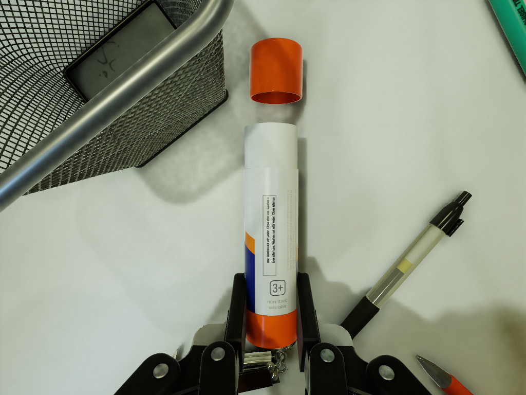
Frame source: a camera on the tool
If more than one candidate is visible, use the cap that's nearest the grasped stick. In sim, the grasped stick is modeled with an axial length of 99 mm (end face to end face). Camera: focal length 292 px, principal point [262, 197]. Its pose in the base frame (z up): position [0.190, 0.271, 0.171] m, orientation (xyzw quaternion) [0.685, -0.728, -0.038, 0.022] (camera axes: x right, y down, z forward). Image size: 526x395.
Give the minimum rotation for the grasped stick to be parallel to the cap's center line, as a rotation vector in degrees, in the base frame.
[0, -2, 0]
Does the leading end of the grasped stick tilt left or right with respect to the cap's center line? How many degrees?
Left, 1°
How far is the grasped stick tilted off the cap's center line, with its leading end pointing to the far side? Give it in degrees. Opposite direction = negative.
+2
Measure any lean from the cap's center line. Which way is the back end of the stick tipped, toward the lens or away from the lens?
Toward the lens
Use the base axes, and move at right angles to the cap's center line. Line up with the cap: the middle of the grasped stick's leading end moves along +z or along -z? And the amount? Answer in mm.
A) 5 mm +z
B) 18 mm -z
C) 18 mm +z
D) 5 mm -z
B
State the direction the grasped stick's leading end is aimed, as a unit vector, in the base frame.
[1.00, -0.06, -0.04]
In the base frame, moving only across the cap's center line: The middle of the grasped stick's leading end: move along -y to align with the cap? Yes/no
Yes
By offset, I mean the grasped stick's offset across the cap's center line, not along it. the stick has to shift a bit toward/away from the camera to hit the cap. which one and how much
away, 18 mm
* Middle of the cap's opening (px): [275, 98]
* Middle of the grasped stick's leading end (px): [271, 127]
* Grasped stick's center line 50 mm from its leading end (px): [270, 233]
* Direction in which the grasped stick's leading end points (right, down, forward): [0.00, -1.00, -0.05]
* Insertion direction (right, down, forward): [0.01, -1.00, -0.09]
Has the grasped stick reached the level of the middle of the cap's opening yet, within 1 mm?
No
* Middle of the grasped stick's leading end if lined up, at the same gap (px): [275, 132]
